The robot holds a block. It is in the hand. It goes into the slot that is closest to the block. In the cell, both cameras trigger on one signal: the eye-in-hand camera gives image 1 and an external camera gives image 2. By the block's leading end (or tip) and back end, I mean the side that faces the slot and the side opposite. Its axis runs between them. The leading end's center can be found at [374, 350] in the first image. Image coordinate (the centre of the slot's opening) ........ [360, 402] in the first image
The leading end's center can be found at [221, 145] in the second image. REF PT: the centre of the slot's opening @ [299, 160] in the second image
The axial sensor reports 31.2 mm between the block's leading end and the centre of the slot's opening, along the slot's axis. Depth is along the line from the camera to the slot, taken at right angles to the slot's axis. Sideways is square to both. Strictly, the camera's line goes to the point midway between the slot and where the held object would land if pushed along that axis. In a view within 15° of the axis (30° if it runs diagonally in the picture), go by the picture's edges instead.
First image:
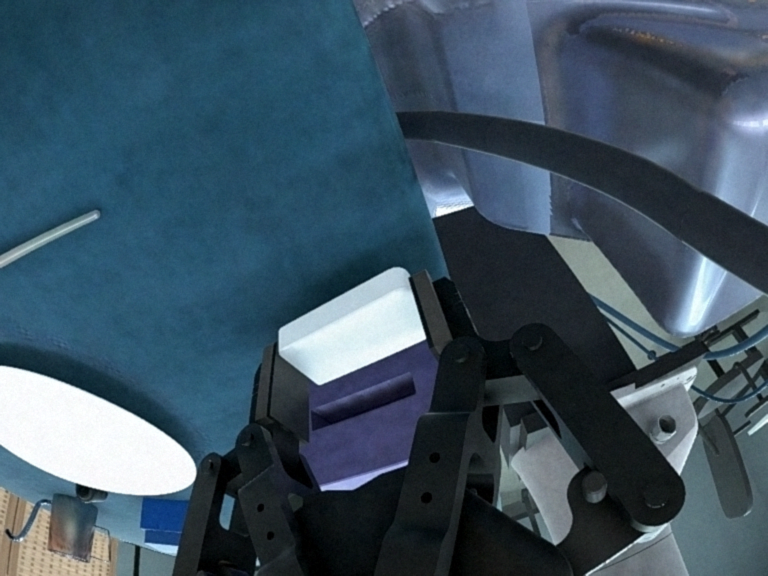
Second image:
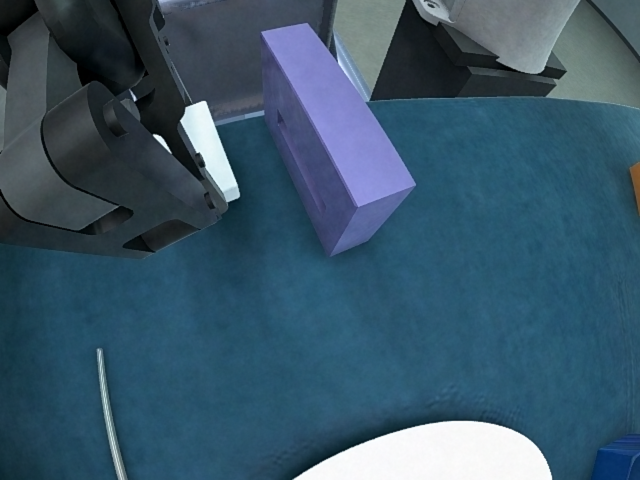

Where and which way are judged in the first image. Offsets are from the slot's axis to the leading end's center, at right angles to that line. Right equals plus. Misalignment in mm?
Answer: 21 mm

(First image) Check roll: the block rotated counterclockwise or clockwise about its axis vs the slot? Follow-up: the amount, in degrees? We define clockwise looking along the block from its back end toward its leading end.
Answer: counterclockwise, 1°

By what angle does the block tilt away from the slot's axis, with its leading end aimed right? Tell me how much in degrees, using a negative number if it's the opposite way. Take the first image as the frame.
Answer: 1

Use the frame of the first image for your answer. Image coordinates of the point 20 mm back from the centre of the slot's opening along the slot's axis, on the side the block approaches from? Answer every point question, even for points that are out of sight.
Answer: [339, 385]

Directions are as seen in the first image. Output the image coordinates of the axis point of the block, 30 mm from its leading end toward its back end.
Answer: [336, 309]

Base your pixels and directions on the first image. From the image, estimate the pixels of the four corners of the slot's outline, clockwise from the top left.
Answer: [310, 409], [411, 371], [416, 393], [312, 431]

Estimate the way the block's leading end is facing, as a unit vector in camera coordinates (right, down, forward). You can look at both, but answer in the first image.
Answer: [0.43, 0.59, 0.68]

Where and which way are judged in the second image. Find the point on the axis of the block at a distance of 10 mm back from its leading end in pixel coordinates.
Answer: [202, 152]

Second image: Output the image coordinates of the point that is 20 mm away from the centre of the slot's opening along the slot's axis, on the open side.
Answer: [258, 174]

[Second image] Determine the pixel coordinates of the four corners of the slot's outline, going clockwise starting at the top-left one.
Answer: [277, 108], [326, 207], [322, 218], [277, 123]

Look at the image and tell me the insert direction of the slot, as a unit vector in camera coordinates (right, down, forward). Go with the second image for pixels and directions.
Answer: [0.91, -0.37, 0.21]

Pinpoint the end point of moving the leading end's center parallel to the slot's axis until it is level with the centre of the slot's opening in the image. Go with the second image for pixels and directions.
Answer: [280, 125]

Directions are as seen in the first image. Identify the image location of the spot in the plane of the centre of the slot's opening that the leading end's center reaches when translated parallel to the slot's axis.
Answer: [403, 382]
